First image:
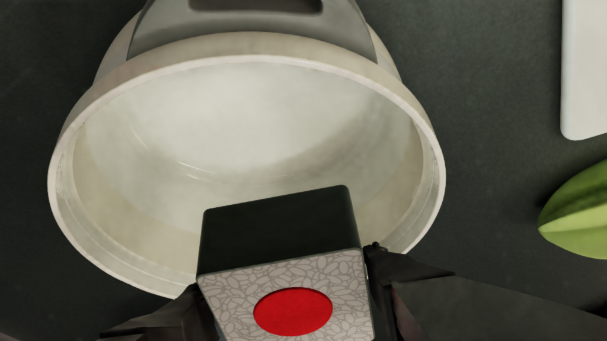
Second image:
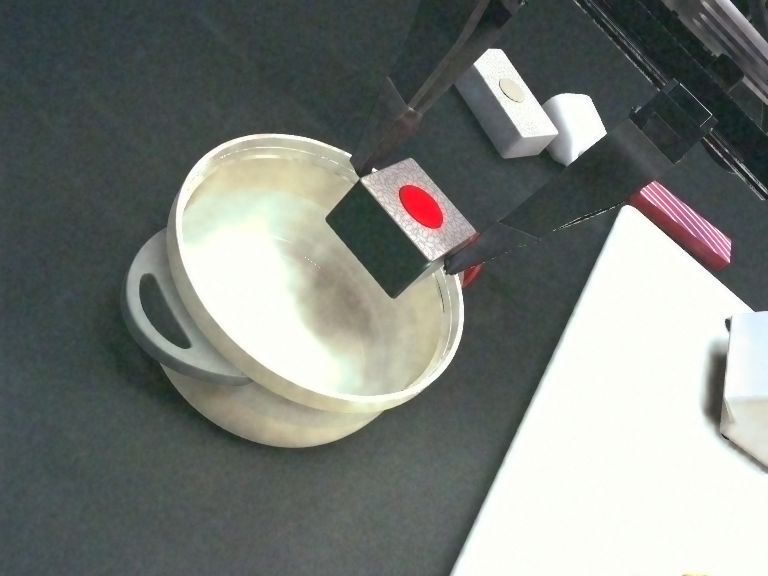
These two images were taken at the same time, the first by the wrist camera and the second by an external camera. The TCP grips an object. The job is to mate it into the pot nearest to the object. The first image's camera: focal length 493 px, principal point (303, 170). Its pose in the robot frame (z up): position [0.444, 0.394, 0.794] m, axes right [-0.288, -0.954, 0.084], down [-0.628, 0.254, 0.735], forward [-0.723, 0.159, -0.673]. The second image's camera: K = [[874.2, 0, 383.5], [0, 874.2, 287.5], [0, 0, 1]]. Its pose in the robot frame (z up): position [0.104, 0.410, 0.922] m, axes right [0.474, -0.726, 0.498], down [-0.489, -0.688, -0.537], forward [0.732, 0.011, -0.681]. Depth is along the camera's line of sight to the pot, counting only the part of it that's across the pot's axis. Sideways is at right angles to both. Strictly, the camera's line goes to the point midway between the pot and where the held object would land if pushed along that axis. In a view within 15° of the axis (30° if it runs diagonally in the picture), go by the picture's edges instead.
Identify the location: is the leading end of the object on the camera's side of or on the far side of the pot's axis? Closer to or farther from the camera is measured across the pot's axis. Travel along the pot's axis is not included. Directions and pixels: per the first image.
Camera's side

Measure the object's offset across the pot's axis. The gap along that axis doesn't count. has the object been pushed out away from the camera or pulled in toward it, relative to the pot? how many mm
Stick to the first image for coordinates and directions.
pulled in toward the camera, 8.7 mm

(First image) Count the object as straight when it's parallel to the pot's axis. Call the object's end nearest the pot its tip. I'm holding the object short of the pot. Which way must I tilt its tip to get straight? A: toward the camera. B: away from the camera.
A
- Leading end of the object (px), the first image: (288, 242)
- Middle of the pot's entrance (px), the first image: (255, 216)
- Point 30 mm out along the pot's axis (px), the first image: (257, 307)
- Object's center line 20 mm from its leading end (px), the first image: (292, 305)
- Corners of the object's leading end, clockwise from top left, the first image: (201, 206), (347, 179), (361, 273), (239, 295)
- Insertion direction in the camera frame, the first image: [-0.08, -0.74, 0.67]
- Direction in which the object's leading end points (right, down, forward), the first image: [-0.08, -0.63, 0.77]
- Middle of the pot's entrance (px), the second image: (331, 256)
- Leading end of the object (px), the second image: (383, 245)
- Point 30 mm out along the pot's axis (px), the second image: (371, 207)
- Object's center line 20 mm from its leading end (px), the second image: (417, 210)
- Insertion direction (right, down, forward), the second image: [-0.50, 0.54, 0.68]
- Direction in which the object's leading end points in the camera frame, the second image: [-0.59, 0.57, 0.57]
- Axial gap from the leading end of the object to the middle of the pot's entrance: 16.1 mm
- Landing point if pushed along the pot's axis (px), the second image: (361, 270)
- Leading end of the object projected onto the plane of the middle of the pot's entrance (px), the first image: (284, 196)
